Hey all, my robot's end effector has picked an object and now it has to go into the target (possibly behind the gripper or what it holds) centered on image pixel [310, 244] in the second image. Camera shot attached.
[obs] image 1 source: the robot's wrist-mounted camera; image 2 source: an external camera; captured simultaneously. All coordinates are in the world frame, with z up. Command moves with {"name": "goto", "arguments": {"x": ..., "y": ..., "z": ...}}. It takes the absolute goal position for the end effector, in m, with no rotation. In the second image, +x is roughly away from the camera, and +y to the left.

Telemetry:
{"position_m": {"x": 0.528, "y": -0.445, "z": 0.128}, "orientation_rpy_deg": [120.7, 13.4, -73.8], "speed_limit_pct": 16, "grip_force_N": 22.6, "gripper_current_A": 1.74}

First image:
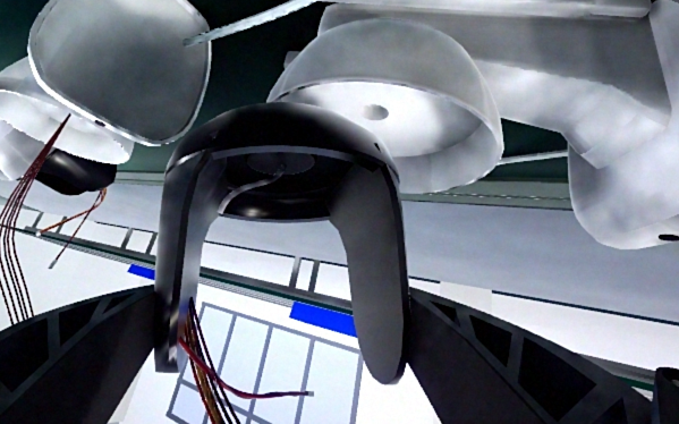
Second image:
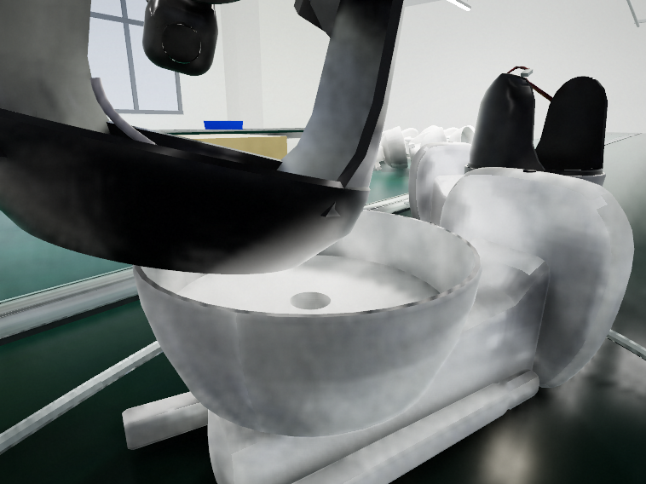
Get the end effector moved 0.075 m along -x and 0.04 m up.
{"name": "goto", "arguments": {"x": 0.453, "y": -0.445, "z": 0.168}}

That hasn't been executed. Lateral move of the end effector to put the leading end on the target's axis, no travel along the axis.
{"name": "goto", "arguments": {"x": 0.538, "y": -0.478, "z": 0.128}}
